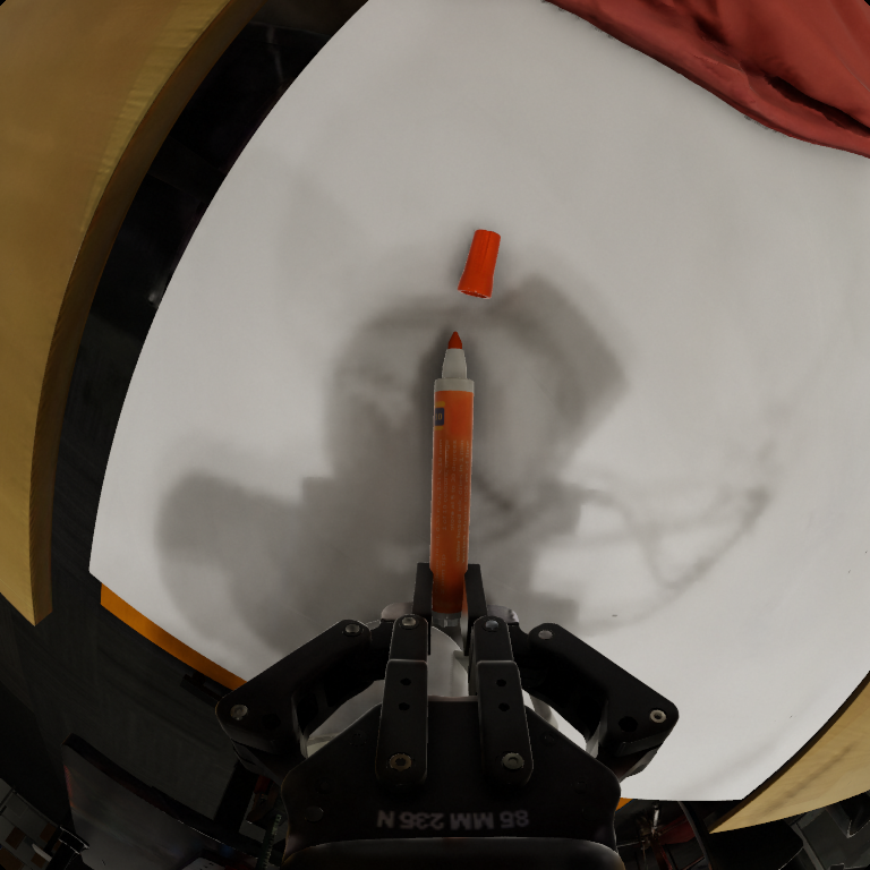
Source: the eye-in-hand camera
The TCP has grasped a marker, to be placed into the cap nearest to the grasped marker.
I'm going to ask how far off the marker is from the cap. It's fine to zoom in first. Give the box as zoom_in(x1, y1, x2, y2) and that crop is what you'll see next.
zoom_in(400, 250, 550, 400)
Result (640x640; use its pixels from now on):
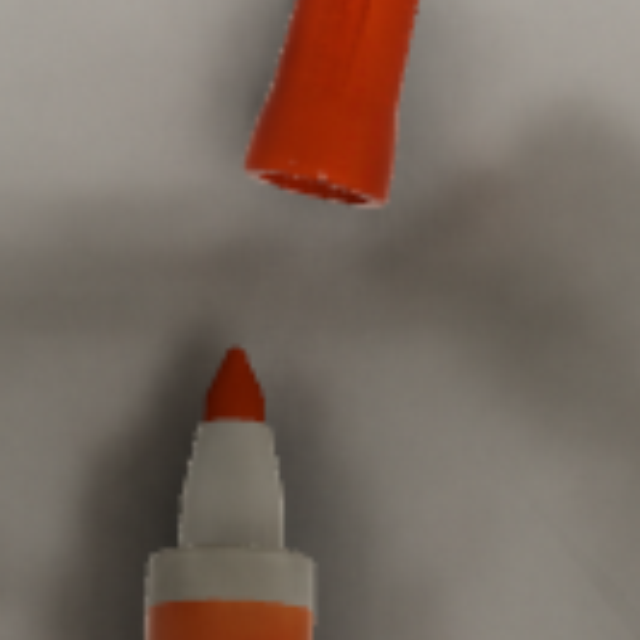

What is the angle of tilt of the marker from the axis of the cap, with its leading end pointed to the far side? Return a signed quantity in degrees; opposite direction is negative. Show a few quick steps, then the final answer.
If it were straight, the marker would be seen about 88° from end-on
It's seen about 73° from end-on
Its rear end leans 88 - 73 = 15° to the near side, so its leading end points to the far side
So: 15

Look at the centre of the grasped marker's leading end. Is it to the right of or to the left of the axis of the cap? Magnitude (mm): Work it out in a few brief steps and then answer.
Leading end at (236, 345), cap at (313, 188)
Gap along the axis ≈ 17.0 mm
Pushed straight in, it lands at (274, 182)
Its miss has a component of 39.9 px left
Scale that way ≈ 10.07 px/mm
Offset = 39.9 / 10.07 = 4.0 mm
So: 4.0 mm left

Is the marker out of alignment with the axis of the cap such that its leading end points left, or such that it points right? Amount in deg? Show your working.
Leading end at (236, 345)
20 mm back along its center line: (232, 541)
If it were straight, that would be at (190, 538)
The difference has a component of 40.8 px right
At about 10.02 px/mm, that's 40.8 / 10.02 = 4.1 mm
Its rear end leans asin(4.1 / 20) = 12° that way, so its leading end points left
So: 12 deg left

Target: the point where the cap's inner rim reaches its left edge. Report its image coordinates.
(258, 175)

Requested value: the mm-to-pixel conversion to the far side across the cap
1.3

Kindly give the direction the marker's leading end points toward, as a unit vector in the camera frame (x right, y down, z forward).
[0.03, -1.00, 0.04]
